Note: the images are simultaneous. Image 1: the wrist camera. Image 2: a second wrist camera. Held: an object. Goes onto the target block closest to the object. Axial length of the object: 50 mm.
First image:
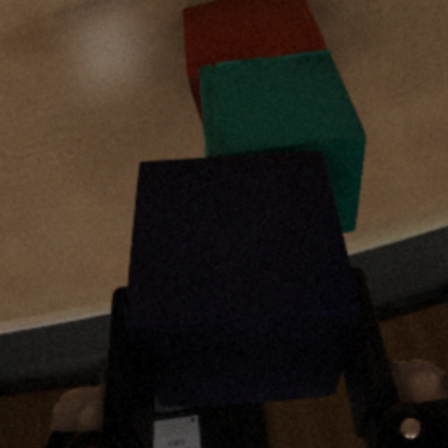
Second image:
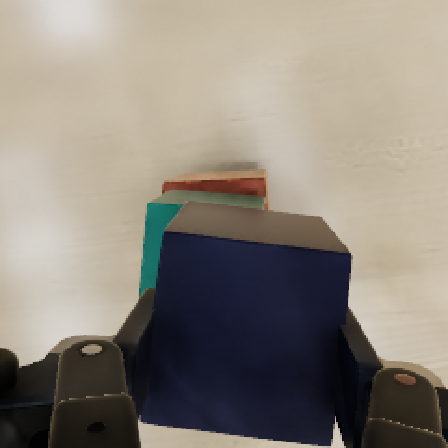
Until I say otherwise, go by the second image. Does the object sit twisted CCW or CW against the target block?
It sits twisted 2.7° CW.
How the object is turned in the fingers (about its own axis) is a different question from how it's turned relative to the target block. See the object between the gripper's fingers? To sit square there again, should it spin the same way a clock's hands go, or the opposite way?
It should spin the opposite way to a clock's hands, by 2.3°.
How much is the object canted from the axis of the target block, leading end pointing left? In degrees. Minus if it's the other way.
3.4
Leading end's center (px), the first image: (234, 215)
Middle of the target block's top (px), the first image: (288, 199)
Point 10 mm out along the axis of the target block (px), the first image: (294, 224)
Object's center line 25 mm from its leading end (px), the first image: (239, 285)
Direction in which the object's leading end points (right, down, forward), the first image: [-0.07, -0.67, 0.74]
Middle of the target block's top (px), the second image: (201, 266)
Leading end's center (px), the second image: (246, 276)
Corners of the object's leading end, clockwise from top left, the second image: (186, 200), (322, 216), (306, 353), (170, 336)
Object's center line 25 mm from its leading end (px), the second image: (246, 301)
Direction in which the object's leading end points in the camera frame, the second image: [0.01, 0.03, 1.00]
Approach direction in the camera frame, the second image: [0.07, 0.04, 1.00]
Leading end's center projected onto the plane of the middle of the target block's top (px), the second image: (247, 273)
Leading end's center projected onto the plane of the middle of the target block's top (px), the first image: (233, 205)
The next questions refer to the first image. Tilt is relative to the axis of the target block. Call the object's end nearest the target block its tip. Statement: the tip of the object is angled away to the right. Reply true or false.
true
